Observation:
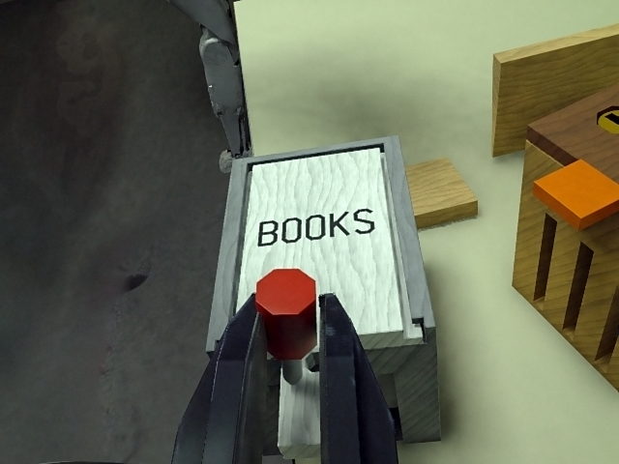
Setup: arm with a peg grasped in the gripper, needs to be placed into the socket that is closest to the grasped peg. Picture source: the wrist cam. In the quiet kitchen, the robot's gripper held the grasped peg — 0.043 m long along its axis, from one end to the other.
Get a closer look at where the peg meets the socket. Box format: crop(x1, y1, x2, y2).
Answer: crop(220, 300, 360, 440)
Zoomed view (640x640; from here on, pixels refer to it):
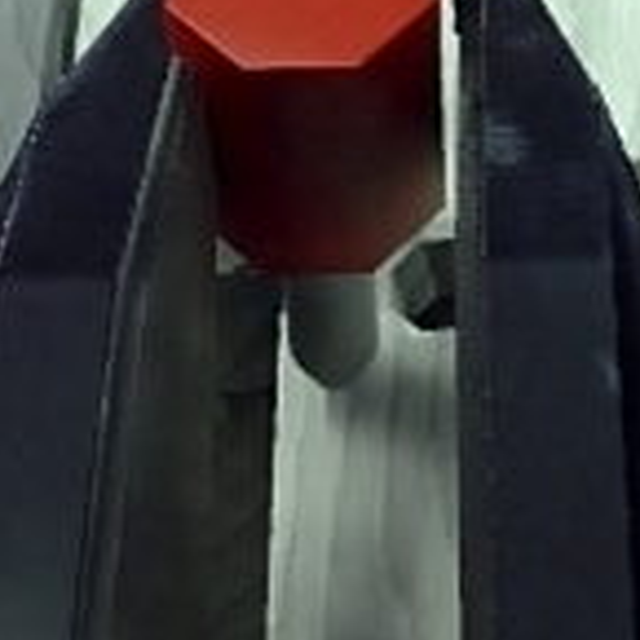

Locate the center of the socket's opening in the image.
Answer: [439, 275]

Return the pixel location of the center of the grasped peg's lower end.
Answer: [336, 372]

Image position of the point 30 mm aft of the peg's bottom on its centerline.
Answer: [314, 100]

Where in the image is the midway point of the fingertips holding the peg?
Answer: [317, 34]

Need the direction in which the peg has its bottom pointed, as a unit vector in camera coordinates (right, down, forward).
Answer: [0.02, 0.71, 0.70]

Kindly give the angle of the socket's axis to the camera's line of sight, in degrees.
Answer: 34 deg

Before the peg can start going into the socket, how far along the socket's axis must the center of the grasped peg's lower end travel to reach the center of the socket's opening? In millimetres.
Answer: 1.6 mm

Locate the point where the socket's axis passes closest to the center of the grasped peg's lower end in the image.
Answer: [435, 263]

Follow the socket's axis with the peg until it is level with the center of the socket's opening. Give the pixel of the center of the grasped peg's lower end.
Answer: [341, 385]

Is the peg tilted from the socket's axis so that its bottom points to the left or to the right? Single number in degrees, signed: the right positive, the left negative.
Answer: -9

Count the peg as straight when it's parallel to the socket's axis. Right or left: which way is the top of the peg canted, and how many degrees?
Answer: Right, 9 degrees

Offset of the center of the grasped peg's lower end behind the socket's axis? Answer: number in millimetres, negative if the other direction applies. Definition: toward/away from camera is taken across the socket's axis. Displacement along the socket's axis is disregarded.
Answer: -5.4

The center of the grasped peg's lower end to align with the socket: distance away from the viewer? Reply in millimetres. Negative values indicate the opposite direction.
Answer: 5.4

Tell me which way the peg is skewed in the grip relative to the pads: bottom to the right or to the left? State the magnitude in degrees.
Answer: left, 3 deg
